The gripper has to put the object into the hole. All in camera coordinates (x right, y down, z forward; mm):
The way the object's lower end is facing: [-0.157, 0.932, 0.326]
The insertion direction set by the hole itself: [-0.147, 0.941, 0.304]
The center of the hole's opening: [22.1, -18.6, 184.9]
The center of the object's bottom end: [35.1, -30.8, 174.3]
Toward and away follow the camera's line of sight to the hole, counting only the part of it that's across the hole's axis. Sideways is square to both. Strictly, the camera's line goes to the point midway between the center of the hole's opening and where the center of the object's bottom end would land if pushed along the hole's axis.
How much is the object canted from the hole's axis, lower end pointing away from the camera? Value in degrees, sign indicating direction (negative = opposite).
1

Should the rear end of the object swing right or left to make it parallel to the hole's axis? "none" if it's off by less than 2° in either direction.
none

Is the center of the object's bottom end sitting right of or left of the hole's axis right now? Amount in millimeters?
Right, 12 mm

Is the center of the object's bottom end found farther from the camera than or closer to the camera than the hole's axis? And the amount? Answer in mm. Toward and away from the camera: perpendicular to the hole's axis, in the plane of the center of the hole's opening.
Closer, 4 mm
